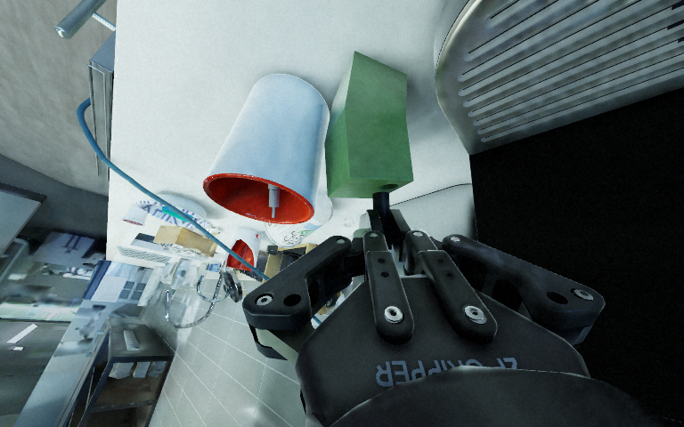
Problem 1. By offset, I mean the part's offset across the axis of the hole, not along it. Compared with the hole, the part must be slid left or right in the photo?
Right
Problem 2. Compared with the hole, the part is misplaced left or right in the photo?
Left
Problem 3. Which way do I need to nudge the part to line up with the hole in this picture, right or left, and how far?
Right, 6.3 mm
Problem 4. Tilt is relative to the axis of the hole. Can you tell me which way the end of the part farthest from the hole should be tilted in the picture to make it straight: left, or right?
Right
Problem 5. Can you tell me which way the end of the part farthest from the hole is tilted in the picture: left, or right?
Left
